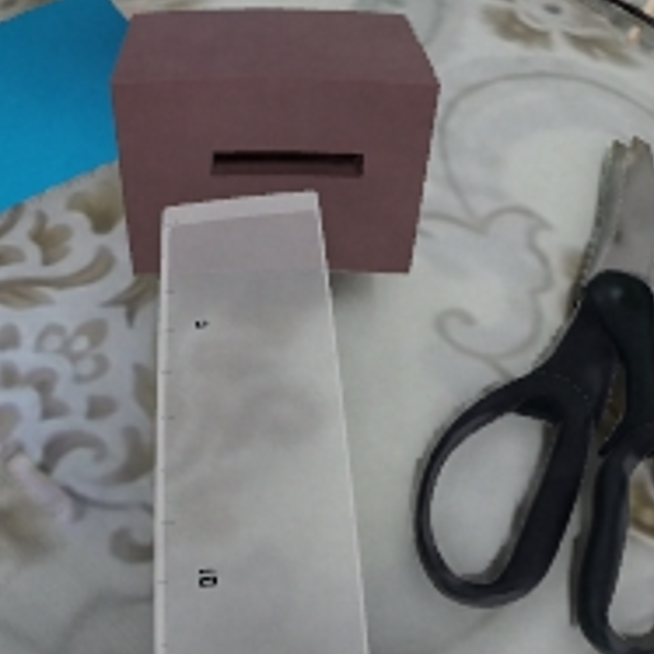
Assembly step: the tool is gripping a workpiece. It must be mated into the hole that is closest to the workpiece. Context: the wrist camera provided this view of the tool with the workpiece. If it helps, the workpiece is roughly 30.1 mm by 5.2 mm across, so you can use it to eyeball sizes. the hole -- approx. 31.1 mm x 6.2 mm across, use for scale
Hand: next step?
Swing the workpiece's back end 8 degrees toward the camera, pivoting on its leading end. Roll it 7 degrees clockwise, as seen from its back end. Shift the workpiece 9.6 mm right and 3.5 mm toward the camera. Then push it straight in.
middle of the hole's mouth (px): (287, 163)
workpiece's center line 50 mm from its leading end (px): (249, 390)
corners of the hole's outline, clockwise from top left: (210, 152), (364, 153), (361, 177), (211, 176)
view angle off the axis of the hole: 28 degrees
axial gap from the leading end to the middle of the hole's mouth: 12.2 mm
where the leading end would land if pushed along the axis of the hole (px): (240, 179)
